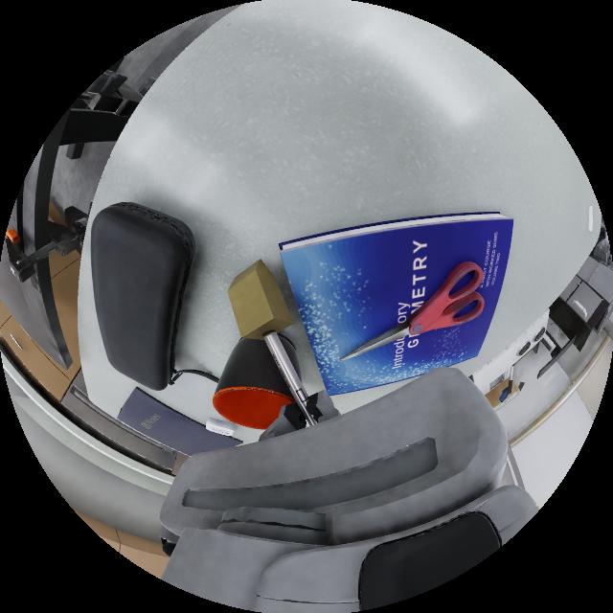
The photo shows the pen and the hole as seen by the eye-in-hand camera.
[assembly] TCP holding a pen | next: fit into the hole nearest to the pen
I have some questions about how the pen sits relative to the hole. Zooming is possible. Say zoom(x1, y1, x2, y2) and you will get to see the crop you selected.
zoom(220, 290, 320, 390)
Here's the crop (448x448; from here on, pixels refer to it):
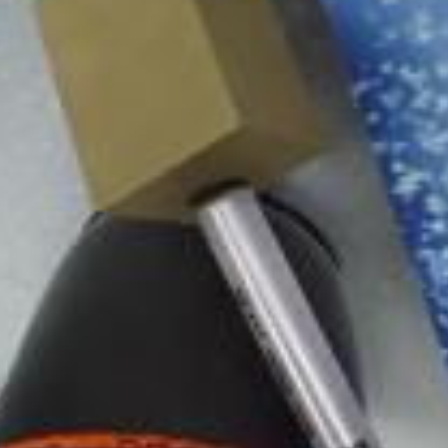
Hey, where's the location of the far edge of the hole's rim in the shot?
(220, 202)
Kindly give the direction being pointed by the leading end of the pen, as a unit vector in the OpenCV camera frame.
[-0.45, -0.87, 0.18]
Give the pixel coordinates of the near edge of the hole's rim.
(213, 183)
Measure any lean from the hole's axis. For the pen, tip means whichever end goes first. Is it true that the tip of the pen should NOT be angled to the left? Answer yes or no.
yes
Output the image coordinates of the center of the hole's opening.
(217, 193)
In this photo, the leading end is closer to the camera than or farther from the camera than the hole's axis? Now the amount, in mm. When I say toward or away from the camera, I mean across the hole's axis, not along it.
Unclear from this view: probably between 8.0 mm closer and 4.0 mm farther. A closer look or another angle would help.
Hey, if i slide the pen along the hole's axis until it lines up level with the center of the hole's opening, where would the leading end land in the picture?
(216, 184)
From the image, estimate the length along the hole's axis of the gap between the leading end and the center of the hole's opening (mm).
2.8
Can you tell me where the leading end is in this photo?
(221, 198)
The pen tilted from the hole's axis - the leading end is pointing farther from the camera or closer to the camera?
closer
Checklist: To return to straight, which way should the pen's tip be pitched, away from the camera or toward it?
The tip should be pitched 9.6° away from the camera.
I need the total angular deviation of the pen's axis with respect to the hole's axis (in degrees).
10.7
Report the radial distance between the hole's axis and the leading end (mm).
4.8
